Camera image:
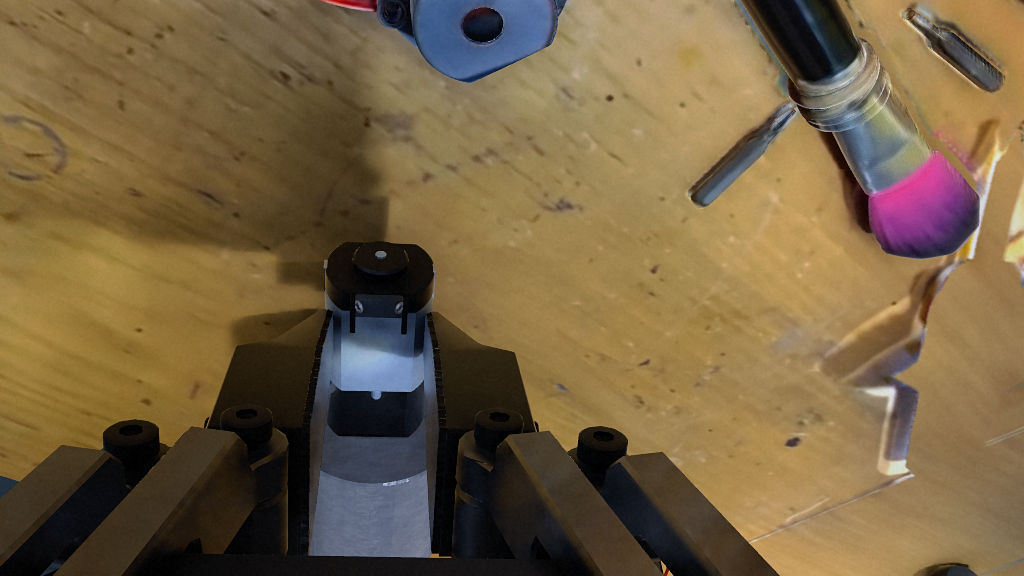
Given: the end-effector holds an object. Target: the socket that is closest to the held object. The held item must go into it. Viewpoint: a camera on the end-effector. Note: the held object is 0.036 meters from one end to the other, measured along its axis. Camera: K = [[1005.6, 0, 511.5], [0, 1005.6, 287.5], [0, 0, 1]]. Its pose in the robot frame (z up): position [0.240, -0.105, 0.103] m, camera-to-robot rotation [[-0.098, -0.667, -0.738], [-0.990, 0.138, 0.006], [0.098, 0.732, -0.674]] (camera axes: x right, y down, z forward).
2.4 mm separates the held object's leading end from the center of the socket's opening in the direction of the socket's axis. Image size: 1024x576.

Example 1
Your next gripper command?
Swing the object's tail end 8° closer to the camera, pivoting on its leading end. Then guide it straight in.
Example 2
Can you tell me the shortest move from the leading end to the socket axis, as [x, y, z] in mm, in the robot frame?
[0.1, 0.3, 0.3]
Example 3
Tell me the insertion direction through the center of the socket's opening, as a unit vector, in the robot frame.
[-0.98, 0.22, 0.00]
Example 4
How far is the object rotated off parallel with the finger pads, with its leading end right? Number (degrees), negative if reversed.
0
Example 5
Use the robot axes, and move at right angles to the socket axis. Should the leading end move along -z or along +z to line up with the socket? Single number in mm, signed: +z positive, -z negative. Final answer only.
0.3
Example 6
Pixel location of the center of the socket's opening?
(374, 404)
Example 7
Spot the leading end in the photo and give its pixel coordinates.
(376, 396)
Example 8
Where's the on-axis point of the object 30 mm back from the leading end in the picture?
(380, 281)
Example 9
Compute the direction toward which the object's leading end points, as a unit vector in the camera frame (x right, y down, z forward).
[-0.11, 0.78, 0.62]
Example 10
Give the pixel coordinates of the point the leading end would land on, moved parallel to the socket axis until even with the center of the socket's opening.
(375, 403)
